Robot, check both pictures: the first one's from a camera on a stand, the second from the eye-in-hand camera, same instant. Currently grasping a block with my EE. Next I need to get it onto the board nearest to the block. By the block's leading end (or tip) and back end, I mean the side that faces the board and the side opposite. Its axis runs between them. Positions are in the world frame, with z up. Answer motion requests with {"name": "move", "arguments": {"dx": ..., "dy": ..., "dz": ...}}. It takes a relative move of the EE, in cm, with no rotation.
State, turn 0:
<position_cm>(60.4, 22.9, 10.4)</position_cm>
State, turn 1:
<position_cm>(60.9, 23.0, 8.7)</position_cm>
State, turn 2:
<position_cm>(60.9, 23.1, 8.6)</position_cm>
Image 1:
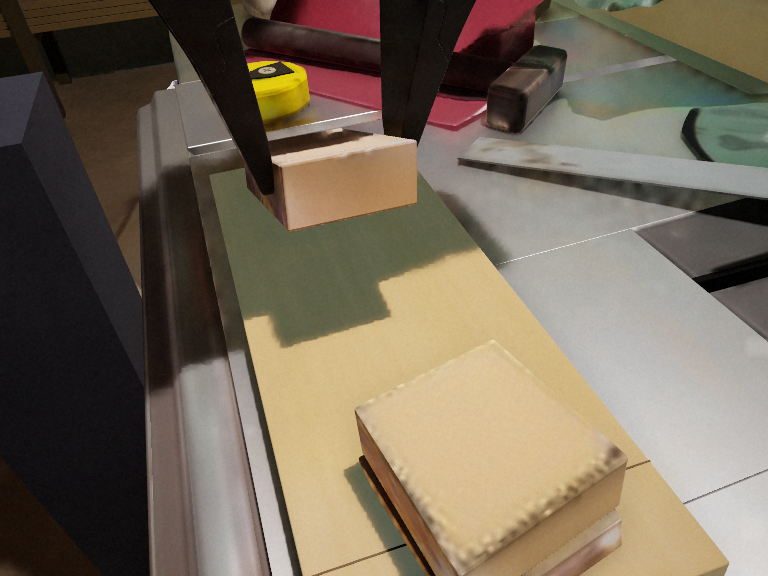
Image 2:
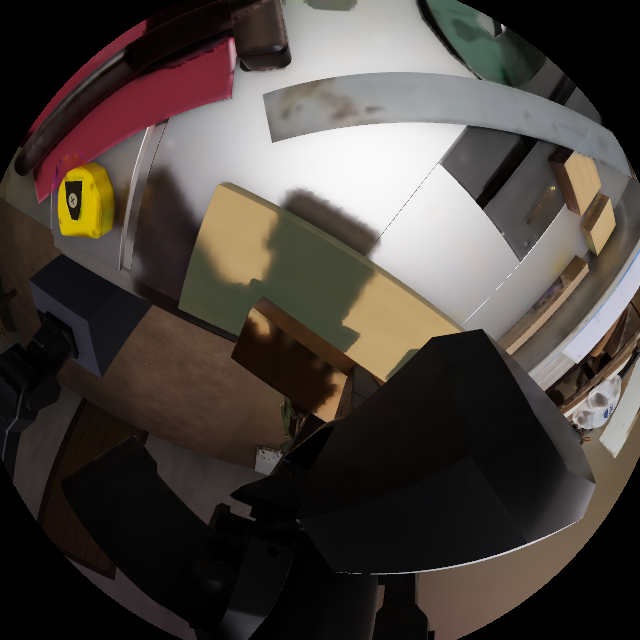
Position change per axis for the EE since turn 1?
(0.0, 0.1, -0.1)

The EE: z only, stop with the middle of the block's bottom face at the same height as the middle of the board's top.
{"name": "move", "arguments": {"dx": 0.0, "dy": 0.0, "dz": -3.4}}

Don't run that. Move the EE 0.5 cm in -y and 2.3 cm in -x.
{"name": "move", "arguments": {"dx": -2.3, "dy": -0.5, "dz": 0.0}}
